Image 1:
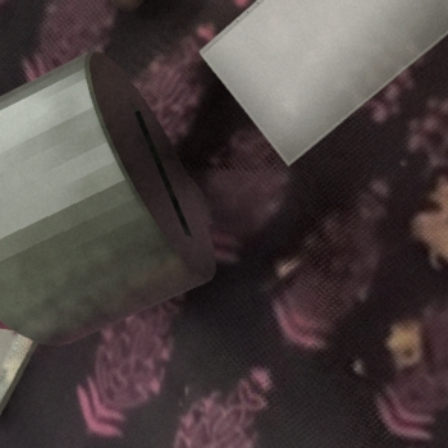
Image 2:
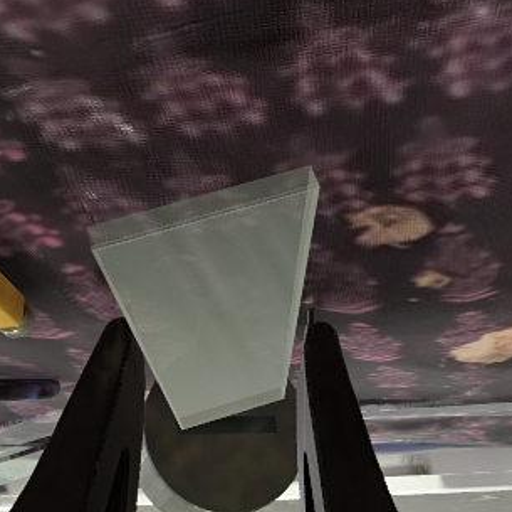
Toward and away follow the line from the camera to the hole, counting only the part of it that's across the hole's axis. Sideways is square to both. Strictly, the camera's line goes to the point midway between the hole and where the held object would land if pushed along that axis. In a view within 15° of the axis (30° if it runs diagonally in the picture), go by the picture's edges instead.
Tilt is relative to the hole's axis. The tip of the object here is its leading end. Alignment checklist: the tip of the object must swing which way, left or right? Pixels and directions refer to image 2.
left
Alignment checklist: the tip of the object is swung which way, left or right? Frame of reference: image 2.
right
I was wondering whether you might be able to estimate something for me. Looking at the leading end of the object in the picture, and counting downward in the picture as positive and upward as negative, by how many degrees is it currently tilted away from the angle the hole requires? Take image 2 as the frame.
-2°
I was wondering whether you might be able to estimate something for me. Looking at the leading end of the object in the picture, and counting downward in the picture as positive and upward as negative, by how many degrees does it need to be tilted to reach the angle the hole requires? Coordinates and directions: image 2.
+2°
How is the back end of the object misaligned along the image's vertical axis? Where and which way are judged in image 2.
Tilted down
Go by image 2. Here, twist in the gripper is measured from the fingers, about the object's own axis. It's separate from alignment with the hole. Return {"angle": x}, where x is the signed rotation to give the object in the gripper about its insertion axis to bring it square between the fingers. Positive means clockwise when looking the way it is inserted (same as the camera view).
{"angle": 17}
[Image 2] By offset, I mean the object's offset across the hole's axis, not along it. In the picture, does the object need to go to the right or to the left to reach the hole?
It needs to go to the right.
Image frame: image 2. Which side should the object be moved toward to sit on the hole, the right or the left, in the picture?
right
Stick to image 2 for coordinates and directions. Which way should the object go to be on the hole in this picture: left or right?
right
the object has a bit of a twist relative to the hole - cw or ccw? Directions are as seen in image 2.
ccw
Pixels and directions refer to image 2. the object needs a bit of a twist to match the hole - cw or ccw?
cw
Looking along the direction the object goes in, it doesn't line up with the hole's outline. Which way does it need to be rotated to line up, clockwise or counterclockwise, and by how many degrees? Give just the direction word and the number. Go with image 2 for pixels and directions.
clockwise 13
